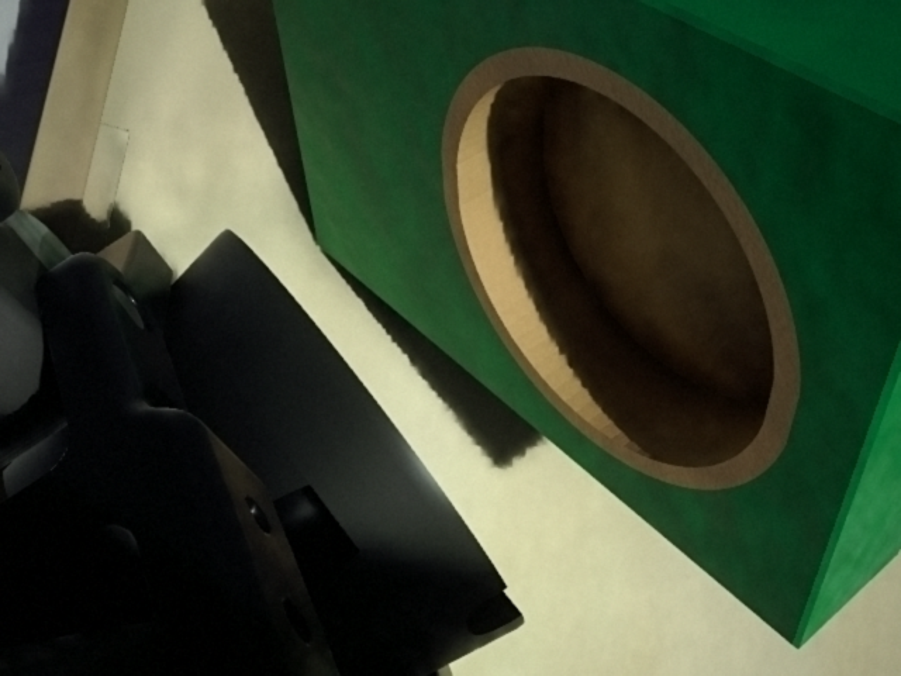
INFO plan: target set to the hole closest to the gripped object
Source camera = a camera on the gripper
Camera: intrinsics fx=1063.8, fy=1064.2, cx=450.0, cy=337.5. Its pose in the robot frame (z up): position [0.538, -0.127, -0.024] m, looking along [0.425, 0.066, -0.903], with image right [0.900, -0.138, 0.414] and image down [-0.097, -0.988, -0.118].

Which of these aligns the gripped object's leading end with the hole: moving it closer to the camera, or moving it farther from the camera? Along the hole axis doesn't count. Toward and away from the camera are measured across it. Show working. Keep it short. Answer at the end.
Leading end at x=371, y=427, hole at x=595, y=282
Gap along the axis ≈ 41.1 mm
Pushed straight in, it lands at x=597, y=280
Its miss has a component of 2.9 px closer to the camera
Scale that way ≈ 3.76 px/mm
Offset = 2.9 / 3.76 = 0.8 mm
=> farther

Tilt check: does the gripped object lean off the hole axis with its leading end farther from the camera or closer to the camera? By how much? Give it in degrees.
closer, 15 degrees

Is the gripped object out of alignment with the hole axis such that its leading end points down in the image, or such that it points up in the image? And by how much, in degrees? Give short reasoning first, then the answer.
Leading end at x=371, y=427
10 mm back along its center line: x=308, y=474
If it were straight, that would be at x=307, y=468
The difference has a component of 5.8 px down in the image
At about 7.91 px/mm, that's 5.8 / 7.91 = 0.7 mm
Its tail end leans asin(0.7 / 10) = 4° that way, so its leading end points up in the image
=> up, 4 degrees

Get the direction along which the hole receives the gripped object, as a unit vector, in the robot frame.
[0.92, 0.40, 0.00]

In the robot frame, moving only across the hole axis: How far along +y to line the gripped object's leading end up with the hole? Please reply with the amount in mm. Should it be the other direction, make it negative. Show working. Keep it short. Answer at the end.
Move down in the image ≈ 0.1 mm, along [0.40, -0.91, 0.15]
Move farther from the camera ≈ 0.8 mm, along [0.06, -0.14, -0.99]
y: 0.1 × -0.91 + 0.8 × -0.14 = -0.2 mm
=> -0.2

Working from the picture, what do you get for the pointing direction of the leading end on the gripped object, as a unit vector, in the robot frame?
[0.84, 0.49, 0.24]

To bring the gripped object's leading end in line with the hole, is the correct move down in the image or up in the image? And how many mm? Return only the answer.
down, 0.1 mm

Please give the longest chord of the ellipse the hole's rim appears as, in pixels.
440 px

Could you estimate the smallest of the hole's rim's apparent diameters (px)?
243 px

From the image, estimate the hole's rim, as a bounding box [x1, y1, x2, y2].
[458, 76, 773, 467]

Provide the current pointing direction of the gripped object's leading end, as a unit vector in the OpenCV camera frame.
[0.79, -0.59, 0.17]

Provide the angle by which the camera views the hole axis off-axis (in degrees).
57 degrees
